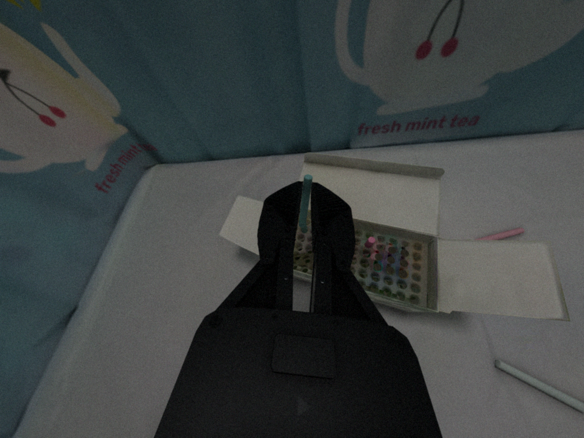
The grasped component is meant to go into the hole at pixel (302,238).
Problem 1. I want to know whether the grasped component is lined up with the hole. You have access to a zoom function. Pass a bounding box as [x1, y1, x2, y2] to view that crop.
[240, 170, 340, 270]
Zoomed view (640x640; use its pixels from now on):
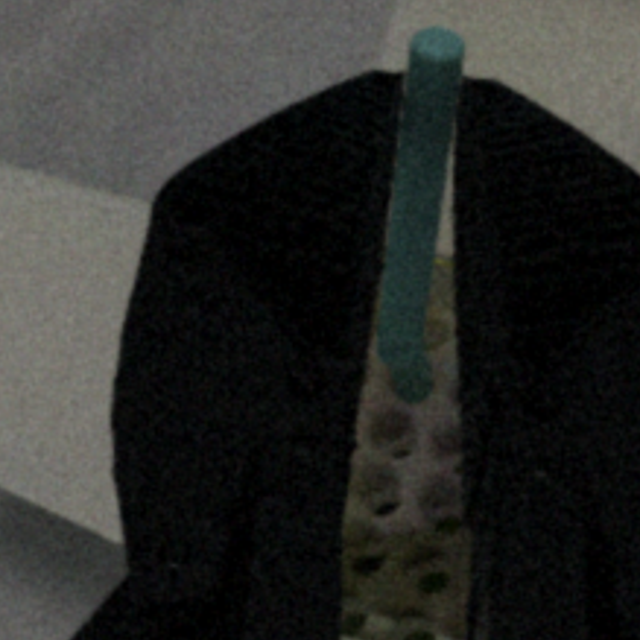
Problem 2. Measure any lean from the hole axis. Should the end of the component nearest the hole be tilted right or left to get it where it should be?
right
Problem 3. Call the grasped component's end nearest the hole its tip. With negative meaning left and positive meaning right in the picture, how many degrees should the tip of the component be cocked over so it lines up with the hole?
14°
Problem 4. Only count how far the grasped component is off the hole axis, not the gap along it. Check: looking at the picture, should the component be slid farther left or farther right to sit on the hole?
Farther left
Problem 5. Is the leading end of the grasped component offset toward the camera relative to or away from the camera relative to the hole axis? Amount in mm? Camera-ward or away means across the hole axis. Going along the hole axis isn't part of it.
6.4 mm away
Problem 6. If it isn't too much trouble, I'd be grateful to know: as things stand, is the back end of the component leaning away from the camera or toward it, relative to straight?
Away
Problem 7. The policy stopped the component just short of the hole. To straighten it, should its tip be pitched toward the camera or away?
Its tip should be pitched away from the camera.
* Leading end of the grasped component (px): (398, 350)
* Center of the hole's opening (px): (397, 438)
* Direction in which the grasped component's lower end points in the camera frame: [-0.04, 0.66, 0.75]
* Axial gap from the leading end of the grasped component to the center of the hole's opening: 27.6 mm
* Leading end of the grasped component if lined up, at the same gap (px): (382, 387)
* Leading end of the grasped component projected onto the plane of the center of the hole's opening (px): (411, 404)
